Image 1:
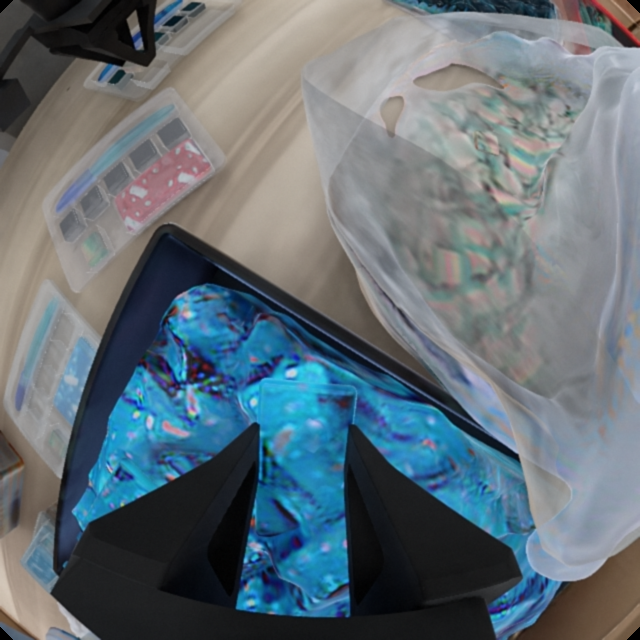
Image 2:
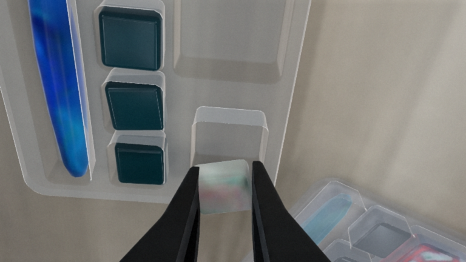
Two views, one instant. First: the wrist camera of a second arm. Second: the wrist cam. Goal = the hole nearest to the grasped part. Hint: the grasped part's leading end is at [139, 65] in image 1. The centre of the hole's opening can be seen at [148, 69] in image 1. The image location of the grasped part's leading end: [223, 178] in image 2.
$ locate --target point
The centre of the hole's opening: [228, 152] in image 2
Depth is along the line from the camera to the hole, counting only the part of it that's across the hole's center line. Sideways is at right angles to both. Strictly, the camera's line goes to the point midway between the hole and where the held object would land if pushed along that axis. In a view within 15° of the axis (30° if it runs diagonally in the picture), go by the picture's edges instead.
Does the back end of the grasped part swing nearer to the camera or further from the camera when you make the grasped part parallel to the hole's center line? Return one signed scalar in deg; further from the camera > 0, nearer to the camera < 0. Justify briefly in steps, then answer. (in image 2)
If it were straight, the grasped part would be seen about 43° from end-on
It's seen about 43° from end-on
Its back end leans 43 - 43 = 0°
Answer: 0

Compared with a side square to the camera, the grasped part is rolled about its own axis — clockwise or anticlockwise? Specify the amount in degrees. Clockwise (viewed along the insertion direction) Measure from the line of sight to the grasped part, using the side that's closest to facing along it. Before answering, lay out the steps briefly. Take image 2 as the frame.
Across its leading end, its midline runs from [196, 181] to [250, 174]
Square to the camera, that would run from [195, 177] to [250, 178]
So it's rolled about 12° anticlockwise
Answer: anticlockwise, 12 degrees

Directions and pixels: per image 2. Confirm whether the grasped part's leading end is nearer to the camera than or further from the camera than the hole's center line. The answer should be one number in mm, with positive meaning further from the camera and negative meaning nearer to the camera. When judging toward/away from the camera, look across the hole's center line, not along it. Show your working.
Image 2: leading end at [223, 178], hole at [228, 152]
Image 1: leading end at [139, 65], hole at [148, 69]
Let g be the gap along the axis, d the offset away from image 2's camera, and s the offset to the right in image 2
s ≈ -1.5 mm
In image 2 it looks 9.7 mm out along the axis: 0.64 g + 0.77 d = 9.7
In image 1 it looks 8.6 mm out along the axis: 0.82 g - 0.27 d - 0.5 s = 8.6
Solving: g = 10.8 mm, d = 3.6 mm
Answer: 3.6

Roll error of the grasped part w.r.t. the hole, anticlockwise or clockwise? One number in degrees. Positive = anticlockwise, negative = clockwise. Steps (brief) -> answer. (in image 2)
Across its leading end, its midline runs from [196, 181] to [250, 174]
Matched to the hole, that would run from [195, 176] to [250, 180]
So it's rolled about 15° anticlockwise
Answer: 15
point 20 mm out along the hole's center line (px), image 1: [138, 56]
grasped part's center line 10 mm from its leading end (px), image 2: [222, 197]
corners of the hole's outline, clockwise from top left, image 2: [191, 121], [270, 127], [261, 180], [189, 175]
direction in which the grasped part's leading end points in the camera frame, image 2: [0.01, -0.61, 0.79]
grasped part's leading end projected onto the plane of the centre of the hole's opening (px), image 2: [224, 159]
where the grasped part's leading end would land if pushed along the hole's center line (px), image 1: [144, 72]
